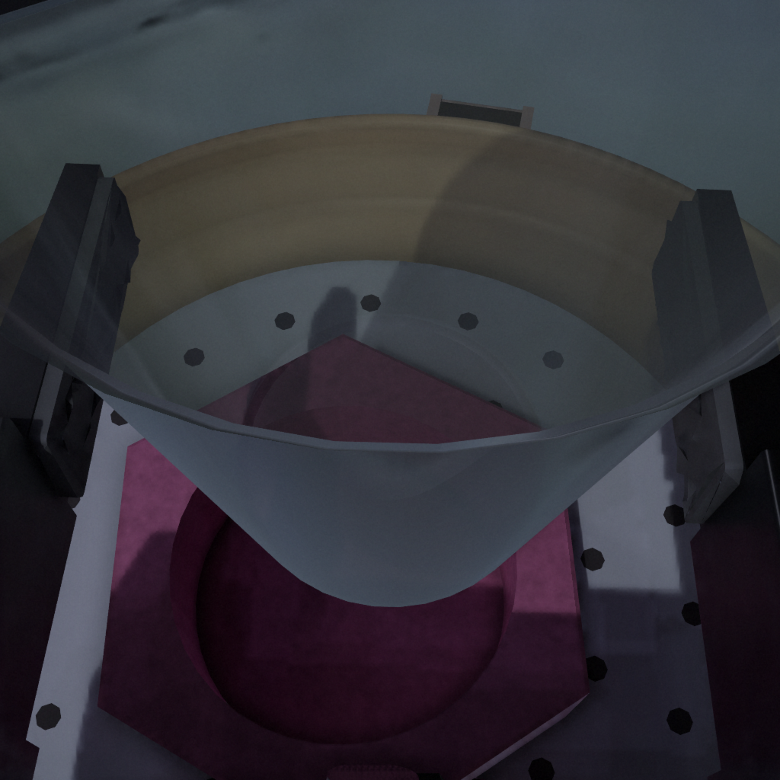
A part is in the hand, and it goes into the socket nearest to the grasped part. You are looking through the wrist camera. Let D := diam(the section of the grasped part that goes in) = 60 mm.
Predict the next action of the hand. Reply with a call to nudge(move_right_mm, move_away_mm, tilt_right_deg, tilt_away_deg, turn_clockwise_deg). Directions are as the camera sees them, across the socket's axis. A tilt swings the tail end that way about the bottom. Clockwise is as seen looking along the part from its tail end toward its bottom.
nudge(-10.6, -15.3, 0, 4, 0)
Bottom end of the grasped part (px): (391, 454)
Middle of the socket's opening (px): (343, 560)
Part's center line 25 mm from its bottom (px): (391, 400)
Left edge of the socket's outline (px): (169, 577)
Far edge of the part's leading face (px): (377, 321)
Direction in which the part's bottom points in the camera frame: [0.00, 0.40, 0.92]
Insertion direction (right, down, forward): [0.01, 0.47, 0.88]
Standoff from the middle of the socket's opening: 11 mm
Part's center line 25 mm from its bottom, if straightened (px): (389, 390)
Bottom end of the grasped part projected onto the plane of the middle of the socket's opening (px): (391, 478)
